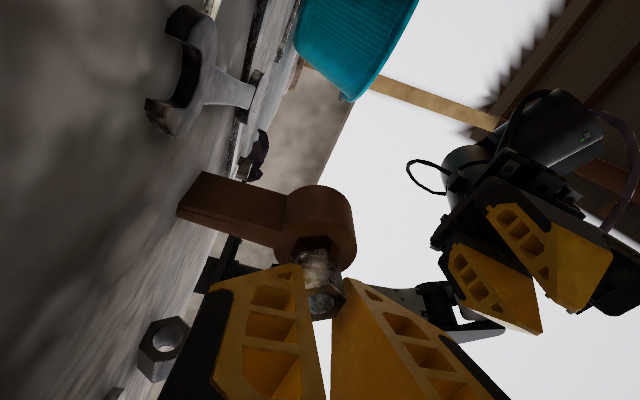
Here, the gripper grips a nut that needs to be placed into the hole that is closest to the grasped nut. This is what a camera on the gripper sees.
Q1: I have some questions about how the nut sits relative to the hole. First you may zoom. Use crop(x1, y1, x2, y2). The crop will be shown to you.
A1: crop(250, 220, 380, 350)
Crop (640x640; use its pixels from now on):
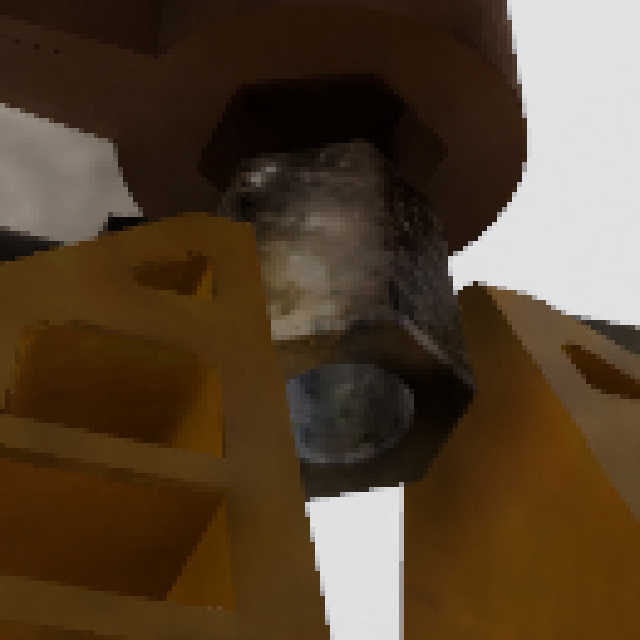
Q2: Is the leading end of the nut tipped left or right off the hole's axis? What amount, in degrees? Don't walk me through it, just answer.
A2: Left, 5°
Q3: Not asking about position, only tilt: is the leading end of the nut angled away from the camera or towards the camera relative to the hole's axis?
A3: Away
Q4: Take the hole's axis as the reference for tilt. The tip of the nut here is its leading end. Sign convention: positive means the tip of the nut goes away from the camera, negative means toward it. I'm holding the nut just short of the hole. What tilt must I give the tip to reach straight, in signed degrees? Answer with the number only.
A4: -7
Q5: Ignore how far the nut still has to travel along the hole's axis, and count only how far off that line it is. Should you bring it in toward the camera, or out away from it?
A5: In toward the camera
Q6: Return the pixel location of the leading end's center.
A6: [319, 230]
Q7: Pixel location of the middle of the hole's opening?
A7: [321, 159]
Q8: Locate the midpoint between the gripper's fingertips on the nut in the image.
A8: [328, 296]
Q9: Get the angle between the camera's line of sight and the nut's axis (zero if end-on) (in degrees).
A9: 43°
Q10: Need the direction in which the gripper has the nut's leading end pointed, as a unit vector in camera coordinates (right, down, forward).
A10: [-0.09, -0.48, 0.87]
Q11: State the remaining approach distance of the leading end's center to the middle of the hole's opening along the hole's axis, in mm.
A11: 2.5 mm
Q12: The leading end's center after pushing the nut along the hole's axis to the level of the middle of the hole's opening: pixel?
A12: [320, 206]
